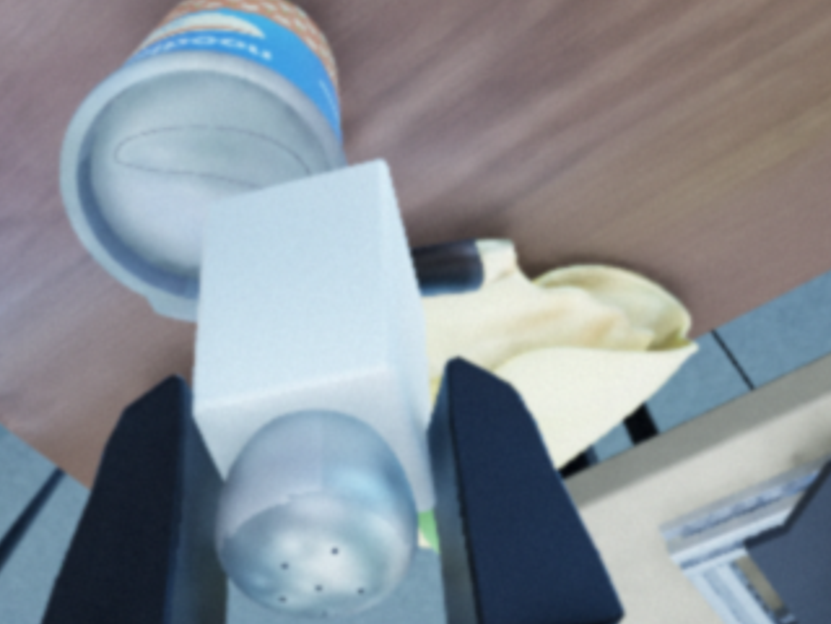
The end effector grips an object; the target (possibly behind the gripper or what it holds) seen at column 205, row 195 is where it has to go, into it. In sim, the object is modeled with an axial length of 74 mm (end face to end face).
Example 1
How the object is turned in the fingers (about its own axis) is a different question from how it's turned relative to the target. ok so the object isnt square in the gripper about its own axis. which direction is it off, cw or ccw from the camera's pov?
ccw

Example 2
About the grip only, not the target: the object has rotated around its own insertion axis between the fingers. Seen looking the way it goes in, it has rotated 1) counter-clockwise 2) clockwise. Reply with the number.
1

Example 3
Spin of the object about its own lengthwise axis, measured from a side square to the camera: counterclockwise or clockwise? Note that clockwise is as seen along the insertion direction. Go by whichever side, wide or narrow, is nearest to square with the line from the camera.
Counterclockwise

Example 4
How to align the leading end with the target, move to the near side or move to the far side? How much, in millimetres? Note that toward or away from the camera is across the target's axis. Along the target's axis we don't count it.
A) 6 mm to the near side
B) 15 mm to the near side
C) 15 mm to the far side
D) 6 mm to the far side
D

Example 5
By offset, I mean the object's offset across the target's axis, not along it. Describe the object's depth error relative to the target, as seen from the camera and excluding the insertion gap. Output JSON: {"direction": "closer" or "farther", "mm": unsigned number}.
{"direction": "closer", "mm": 6}

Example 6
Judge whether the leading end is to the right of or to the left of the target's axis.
Right

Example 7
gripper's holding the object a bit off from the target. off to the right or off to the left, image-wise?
to the right

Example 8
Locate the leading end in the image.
[319, 260]

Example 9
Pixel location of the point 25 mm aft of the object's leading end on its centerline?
[318, 336]

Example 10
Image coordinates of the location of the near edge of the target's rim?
[219, 72]

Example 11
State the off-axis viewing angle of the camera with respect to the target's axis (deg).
28.1
